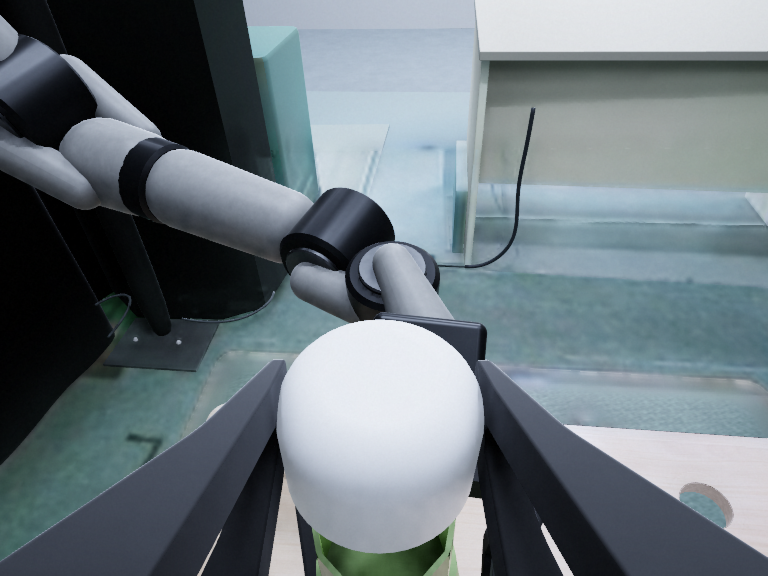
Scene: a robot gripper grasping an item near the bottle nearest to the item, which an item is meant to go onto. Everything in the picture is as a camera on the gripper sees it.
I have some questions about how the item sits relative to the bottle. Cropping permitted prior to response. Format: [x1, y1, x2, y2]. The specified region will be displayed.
[260, 256, 580, 576]
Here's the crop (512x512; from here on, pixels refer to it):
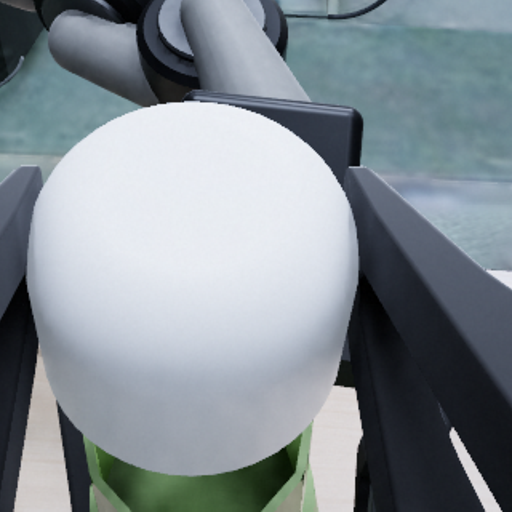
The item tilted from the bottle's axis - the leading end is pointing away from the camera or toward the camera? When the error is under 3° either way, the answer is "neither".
neither
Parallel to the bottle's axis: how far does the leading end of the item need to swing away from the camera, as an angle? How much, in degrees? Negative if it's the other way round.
-0.9
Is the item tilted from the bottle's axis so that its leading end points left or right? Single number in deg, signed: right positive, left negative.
-3.0
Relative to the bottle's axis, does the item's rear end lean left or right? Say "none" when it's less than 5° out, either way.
none
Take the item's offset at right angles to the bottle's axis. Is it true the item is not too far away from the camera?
No
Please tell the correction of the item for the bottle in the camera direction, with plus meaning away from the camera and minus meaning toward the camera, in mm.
-2.3 mm
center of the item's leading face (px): [191, 323]
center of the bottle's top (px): [197, 418]
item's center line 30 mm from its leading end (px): [195, 189]
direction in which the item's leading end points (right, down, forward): [-0.02, 0.75, 0.66]
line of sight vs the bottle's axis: 26.4°
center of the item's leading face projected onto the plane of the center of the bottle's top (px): [197, 405]
